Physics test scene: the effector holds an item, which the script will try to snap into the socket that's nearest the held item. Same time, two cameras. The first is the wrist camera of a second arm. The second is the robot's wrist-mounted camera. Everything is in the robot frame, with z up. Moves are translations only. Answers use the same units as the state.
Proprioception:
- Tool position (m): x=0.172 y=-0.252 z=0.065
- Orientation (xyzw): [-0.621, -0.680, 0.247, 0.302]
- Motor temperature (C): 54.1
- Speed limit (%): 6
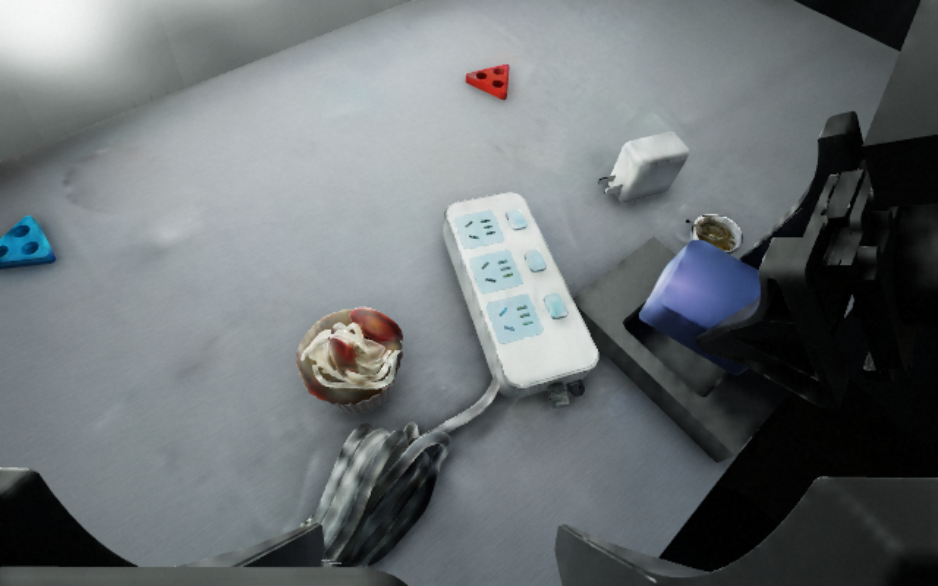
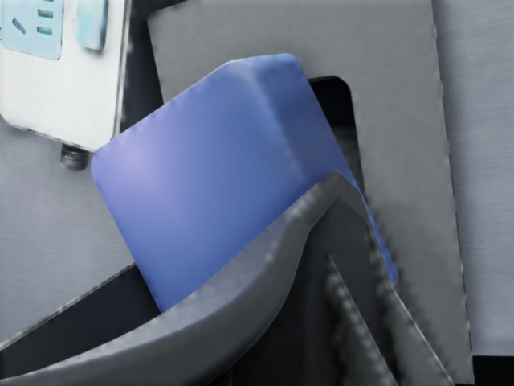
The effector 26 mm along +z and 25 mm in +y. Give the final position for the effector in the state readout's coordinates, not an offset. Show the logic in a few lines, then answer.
Now at x=0.172 y=-0.252 z=0.065
Move by x=0.000 y=0.025 z=0.026
x: 0.172 + 0.000 = 0.172
y: -0.252 + 0.025 = -0.227
z: 0.065 + 0.026 = 0.091
Answer: x=0.172 y=-0.227 z=0.091
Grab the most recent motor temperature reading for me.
54.1 C
